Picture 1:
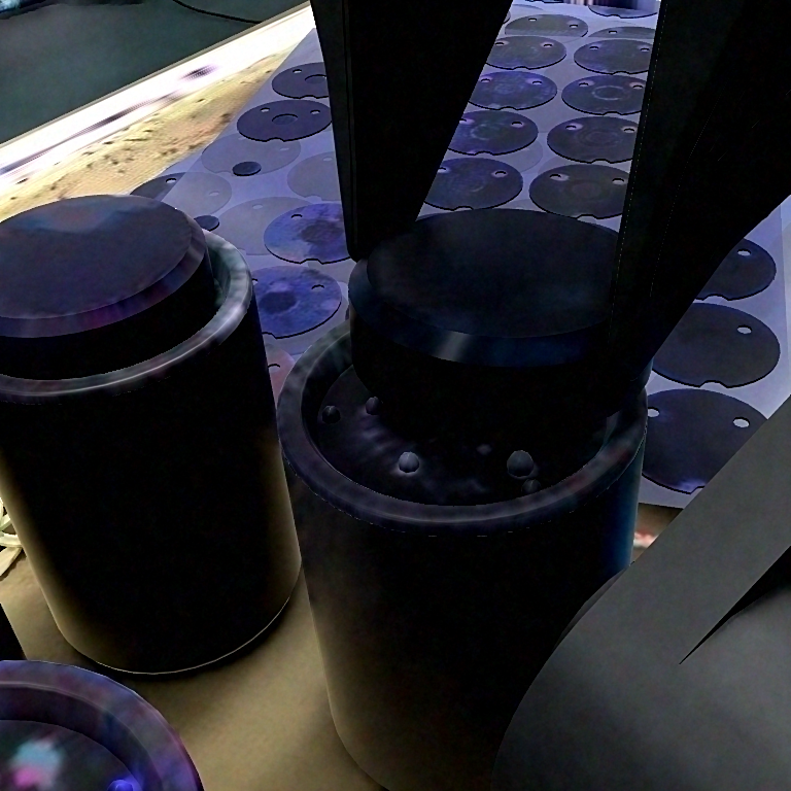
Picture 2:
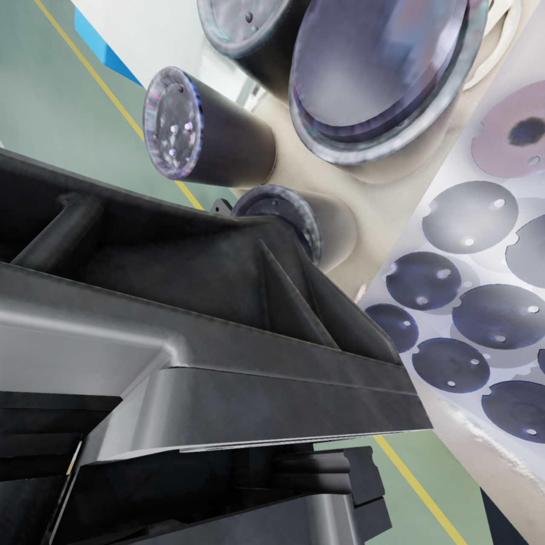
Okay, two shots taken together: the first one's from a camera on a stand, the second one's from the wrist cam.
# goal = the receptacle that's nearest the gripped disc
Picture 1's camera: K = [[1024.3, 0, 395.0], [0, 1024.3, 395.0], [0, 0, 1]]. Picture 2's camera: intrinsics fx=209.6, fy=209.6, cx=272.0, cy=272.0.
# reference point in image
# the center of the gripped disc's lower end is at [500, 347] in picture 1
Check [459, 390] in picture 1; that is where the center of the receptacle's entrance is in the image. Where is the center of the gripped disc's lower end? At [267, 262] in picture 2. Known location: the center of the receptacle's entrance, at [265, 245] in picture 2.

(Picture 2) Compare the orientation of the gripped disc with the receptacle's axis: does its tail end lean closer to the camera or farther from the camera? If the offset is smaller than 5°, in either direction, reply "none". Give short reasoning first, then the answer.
If it were straight, the gripped disc would be seen about 37° from end-on
It's seen about 35° from end-on
Its tail end leans 37 - 35 = 2° closer to the camera, so its leading end points farther from the camera
So: none
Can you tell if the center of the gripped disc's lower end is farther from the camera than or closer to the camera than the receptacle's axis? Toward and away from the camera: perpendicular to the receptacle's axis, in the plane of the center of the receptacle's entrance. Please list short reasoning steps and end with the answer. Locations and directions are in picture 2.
Picture 2: leading end at [267, 262], receptacle at [265, 245]
Picture 1: leading end at [500, 347], receptacle at [459, 390]
Let g be the gap along the axis, d the offset away from picture 2's camera, and s the offset downward in picture 2
s ≈ 10.1 mm
In picture 2 it looks 1.4 mm out along the axis: 0.58 g + 0.81 d - 0.05 s = 1.4
In picture 1 it looks 8.1 mm out along the axis: 0.78 g - 0.57 d + 0.27 s = 8.1
Solving: g = 5.7 mm, d = -1.7 mm
So: Closer
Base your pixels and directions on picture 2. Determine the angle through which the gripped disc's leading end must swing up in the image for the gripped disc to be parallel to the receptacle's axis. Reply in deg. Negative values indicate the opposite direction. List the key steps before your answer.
Leading end at [267, 262]
10 mm back along its center line: [258, 266]
If it were straight, that would be at [257, 265]
The difference has a component of 1.4 px down in the image
At about 1.75 px/mm, that's 1.4 / 1.75 = 0.8 mm
Its tail end leans asin(0.8 / 10) = 5° that way, so its leading end points up in the image
So: -5
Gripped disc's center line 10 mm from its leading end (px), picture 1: [502, 302]
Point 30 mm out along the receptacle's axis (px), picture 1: [453, 258]
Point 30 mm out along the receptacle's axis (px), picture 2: [232, 253]
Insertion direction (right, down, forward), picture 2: [0.54, -0.23, 0.81]
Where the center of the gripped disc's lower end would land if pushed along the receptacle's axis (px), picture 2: [272, 260]
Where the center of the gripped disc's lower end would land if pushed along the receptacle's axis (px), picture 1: [500, 370]
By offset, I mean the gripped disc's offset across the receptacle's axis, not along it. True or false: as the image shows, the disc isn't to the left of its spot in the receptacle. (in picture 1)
True
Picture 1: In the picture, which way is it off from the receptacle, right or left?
right
